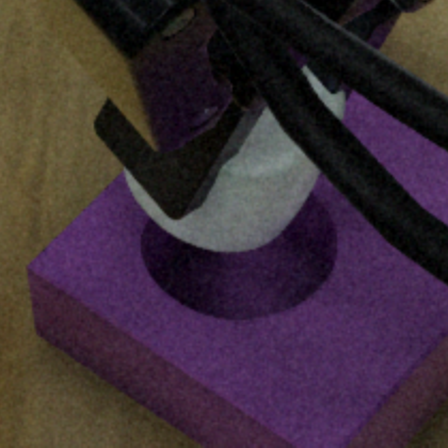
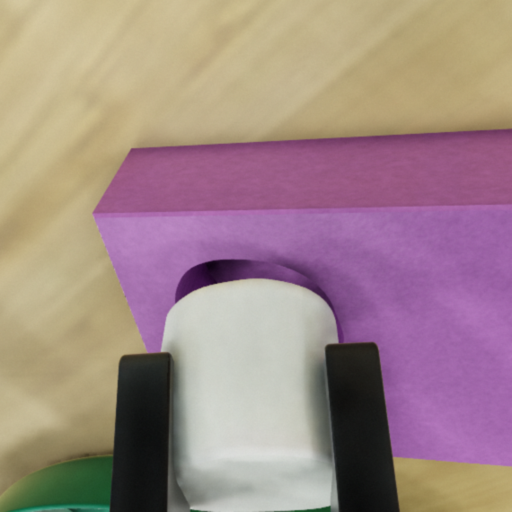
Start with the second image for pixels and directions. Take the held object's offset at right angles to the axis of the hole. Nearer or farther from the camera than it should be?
nearer
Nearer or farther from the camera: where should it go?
farther
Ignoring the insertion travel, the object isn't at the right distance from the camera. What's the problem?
It's too close to the camera.
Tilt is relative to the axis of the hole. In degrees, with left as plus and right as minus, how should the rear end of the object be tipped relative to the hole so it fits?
+16°
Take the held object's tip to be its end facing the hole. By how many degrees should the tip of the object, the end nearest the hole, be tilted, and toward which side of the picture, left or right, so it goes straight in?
16° to the right
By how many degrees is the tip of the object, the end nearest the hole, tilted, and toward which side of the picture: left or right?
16° to the left
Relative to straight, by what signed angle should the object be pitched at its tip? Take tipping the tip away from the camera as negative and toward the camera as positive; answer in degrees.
-13°
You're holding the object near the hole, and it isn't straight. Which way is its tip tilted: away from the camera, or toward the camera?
toward
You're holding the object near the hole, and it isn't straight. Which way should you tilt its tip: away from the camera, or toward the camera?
away
